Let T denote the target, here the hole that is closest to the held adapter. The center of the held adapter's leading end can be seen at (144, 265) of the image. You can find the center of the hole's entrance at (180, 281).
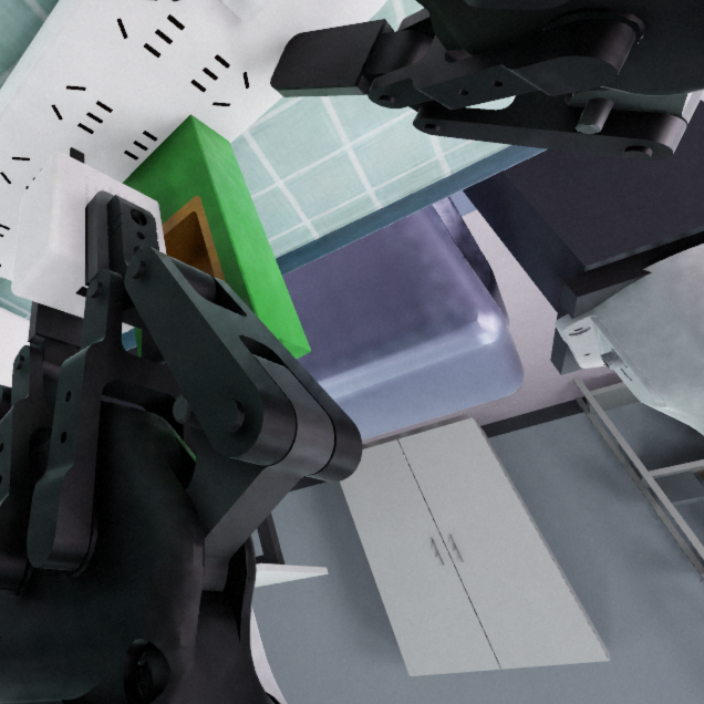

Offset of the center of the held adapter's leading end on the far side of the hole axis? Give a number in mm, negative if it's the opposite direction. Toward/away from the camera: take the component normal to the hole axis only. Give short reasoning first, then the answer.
Leading end at (144, 265), hole at (180, 281)
Gap along the axis ≈ 4.4 mm
Pushed straight in, it lands at (152, 269)
Its miss has a component of 29.6 px farther from the camera
Scale that way ≈ 1.67 px/mm
Offset = 29.6 / 1.67 = 17.7 mm
So: 17.7
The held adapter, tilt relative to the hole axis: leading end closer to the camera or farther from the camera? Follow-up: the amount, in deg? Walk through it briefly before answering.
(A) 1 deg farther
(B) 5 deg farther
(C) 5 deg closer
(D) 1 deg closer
If it were straight, the held adapter would be seen about 54° from end-on
It's seen about 59° from end-on
Its back end leans 59 - 54 = 5° farther from the camera, so its leading end points closer to the camera
So: C
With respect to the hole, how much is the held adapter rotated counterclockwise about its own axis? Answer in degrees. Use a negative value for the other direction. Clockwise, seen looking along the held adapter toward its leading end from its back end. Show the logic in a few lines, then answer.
Across its leading end, its midline runs from (123, 284) to (167, 244)
Matched to the hole, that would run from (123, 284) to (167, 244)
So it's rolled about 0°
So: 0
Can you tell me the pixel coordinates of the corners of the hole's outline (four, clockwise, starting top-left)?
(144, 252), (195, 208), (226, 319), (163, 359)
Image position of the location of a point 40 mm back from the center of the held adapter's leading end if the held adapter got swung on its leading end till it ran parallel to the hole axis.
(56, 227)
